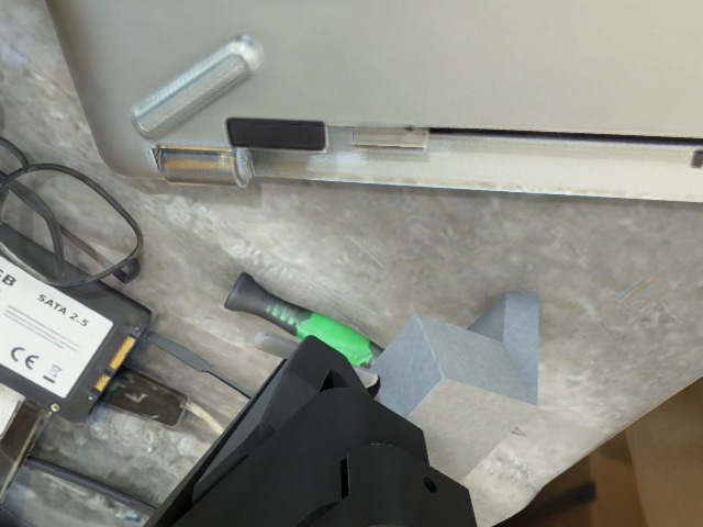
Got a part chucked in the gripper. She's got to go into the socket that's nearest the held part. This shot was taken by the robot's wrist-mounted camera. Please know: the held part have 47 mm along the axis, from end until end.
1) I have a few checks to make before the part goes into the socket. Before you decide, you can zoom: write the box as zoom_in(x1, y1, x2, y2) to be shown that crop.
zoom_in(330, 320, 440, 430)
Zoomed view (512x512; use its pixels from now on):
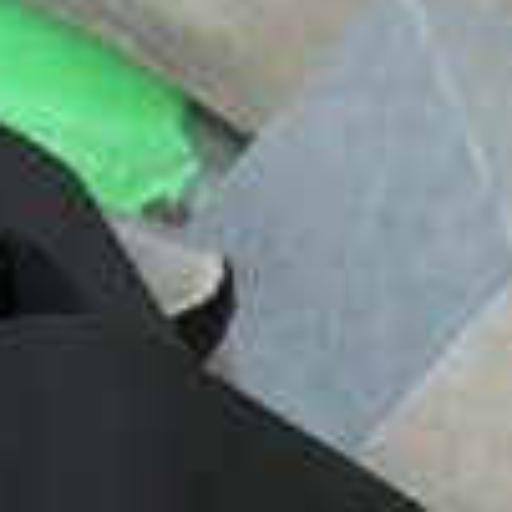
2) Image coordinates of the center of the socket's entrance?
[192, 335]
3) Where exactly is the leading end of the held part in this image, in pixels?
[211, 291]
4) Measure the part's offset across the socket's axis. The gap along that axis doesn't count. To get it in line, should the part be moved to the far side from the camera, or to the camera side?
To the far side from the camera, 5 mm.
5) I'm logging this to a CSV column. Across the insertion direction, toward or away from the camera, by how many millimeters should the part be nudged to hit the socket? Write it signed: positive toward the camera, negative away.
-5
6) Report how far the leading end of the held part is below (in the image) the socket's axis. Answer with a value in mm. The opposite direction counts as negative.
-3
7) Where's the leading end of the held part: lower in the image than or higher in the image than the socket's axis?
higher
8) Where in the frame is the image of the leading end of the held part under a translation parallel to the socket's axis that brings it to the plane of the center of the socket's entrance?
[242, 300]
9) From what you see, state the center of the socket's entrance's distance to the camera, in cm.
21.9 cm
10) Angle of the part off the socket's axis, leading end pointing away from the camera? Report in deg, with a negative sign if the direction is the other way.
10
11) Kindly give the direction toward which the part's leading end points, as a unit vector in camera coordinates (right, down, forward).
[0.71, 0.36, 0.61]
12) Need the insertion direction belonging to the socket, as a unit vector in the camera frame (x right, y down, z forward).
[0.82, 0.31, 0.48]
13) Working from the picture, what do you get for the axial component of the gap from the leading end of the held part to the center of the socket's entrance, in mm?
3 mm
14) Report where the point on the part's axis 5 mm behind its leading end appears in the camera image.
[160, 272]
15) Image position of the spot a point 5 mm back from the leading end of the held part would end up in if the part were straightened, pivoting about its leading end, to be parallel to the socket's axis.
[151, 274]
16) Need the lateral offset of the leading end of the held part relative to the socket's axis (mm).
6 mm
